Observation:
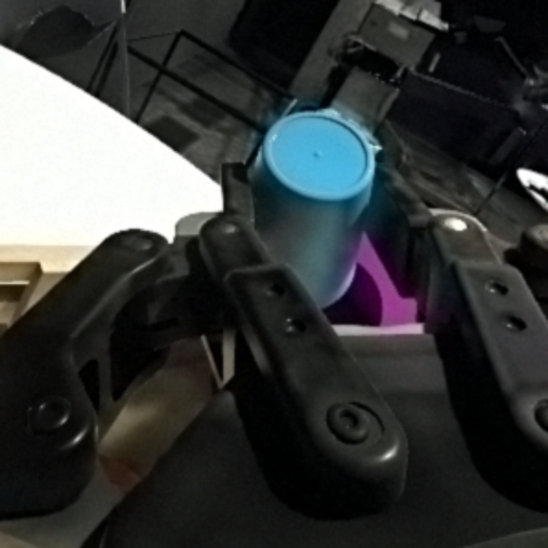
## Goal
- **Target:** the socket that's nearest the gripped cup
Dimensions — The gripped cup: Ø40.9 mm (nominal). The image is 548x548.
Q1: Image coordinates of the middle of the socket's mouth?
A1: [321, 301]
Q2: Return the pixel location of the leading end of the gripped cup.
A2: [293, 252]
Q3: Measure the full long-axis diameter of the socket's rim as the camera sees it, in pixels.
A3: 121 px
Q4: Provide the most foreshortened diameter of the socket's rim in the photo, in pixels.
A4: 111 px
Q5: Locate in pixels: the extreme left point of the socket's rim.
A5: [262, 301]
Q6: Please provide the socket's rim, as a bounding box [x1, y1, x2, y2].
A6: [263, 249, 382, 361]
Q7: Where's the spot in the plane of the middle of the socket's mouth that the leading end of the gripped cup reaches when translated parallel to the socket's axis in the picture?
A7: [296, 301]
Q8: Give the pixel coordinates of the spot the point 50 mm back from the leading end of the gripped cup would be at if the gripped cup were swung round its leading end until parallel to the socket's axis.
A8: [285, 153]
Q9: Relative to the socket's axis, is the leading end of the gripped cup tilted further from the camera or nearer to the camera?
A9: Further
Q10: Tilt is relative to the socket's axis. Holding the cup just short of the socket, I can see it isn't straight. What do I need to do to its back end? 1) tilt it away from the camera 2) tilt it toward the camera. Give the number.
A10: 1
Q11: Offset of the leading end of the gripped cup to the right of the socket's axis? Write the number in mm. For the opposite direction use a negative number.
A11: -9
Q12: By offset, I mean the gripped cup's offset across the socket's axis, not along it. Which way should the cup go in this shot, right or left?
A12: It should go right.
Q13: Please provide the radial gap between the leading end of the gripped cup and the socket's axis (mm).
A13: 9 mm
